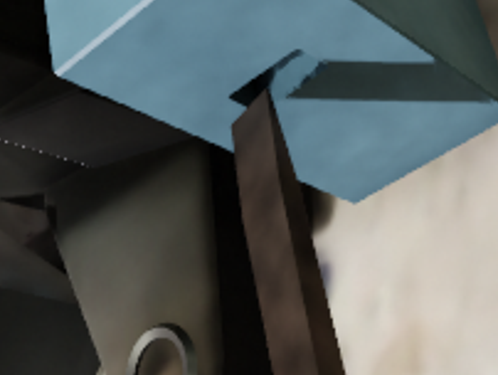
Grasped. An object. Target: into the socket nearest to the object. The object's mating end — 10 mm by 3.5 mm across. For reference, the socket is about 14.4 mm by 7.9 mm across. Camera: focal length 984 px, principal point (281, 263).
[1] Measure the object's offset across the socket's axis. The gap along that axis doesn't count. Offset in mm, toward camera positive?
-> 3.1 mm

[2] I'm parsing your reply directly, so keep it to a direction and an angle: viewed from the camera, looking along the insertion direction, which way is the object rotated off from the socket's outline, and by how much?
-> counterclockwise 16°

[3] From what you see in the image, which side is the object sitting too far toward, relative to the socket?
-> The left

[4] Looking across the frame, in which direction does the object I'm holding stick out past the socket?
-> To the left.

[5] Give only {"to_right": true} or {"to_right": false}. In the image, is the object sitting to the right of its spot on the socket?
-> {"to_right": false}
